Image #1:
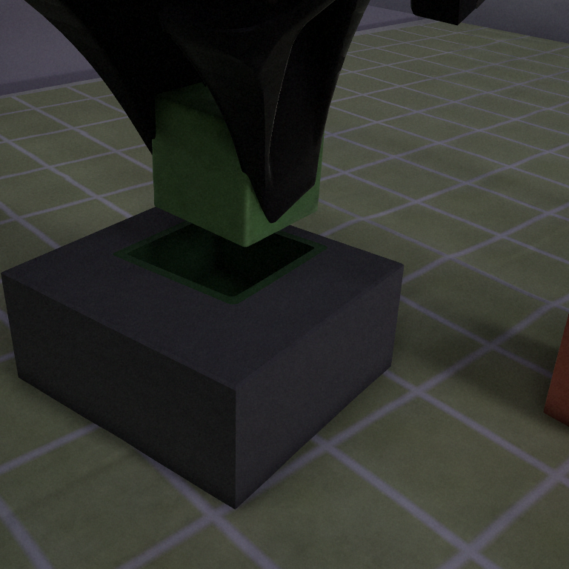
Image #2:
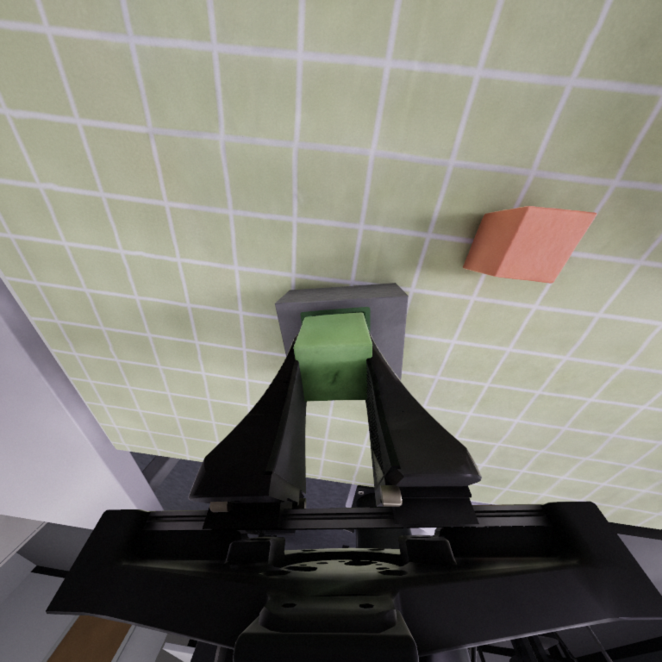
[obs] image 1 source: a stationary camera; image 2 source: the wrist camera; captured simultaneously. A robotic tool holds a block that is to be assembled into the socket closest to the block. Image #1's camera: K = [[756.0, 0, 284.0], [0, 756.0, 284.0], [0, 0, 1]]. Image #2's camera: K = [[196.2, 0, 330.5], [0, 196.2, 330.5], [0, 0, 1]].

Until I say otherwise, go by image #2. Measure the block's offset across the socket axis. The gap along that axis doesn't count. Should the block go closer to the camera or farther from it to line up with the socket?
Farther
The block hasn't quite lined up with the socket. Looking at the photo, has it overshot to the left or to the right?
It has overshot to the left.
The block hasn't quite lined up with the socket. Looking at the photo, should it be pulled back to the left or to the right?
It should be pulled back to the right.
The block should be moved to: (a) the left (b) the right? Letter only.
b
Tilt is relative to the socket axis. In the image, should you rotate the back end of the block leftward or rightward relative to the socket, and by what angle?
Leftward, 3.7°
